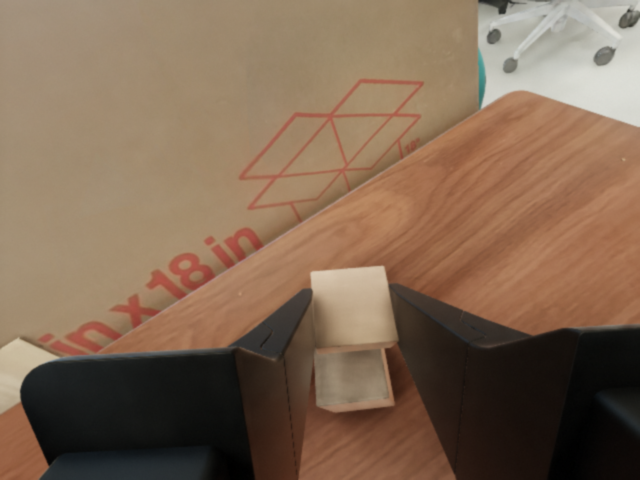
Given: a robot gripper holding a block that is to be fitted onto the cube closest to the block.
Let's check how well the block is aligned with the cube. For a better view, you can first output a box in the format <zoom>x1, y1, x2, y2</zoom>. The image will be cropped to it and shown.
<zoom>190, 190, 460, 460</zoom>
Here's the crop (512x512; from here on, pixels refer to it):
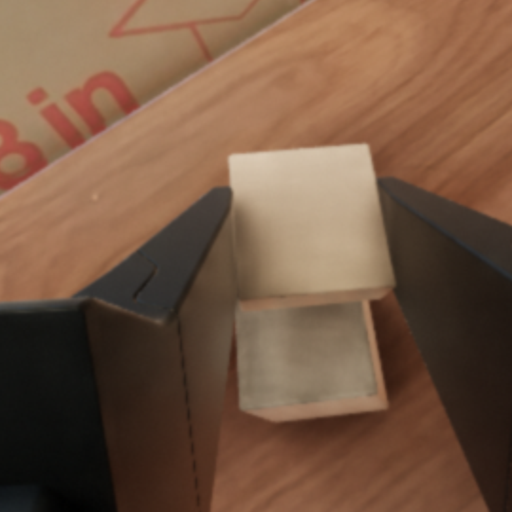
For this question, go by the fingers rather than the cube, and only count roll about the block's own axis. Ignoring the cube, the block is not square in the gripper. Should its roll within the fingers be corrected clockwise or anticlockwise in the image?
Clockwise
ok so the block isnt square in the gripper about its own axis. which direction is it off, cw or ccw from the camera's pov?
ccw
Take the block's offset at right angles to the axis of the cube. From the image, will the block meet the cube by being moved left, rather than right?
Yes
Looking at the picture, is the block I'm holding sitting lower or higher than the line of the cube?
higher
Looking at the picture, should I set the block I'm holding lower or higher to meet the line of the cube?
lower
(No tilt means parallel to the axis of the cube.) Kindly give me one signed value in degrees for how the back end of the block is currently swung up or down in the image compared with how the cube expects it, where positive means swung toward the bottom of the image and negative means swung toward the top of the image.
+6°
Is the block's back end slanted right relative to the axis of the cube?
Yes
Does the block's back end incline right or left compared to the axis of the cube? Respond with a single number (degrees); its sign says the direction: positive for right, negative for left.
+13
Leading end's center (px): (302, 236)
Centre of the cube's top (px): (298, 326)
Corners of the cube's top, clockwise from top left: (231, 269), (352, 250), (379, 397), (238, 411)
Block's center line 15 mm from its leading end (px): (307, 216)
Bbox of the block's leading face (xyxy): [231, 169, 382, 312]
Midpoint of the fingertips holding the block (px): (295, 207)
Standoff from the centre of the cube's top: 10 mm
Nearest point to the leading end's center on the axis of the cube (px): (288, 315)
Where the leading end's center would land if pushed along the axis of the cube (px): (310, 252)
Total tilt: 15 degrees
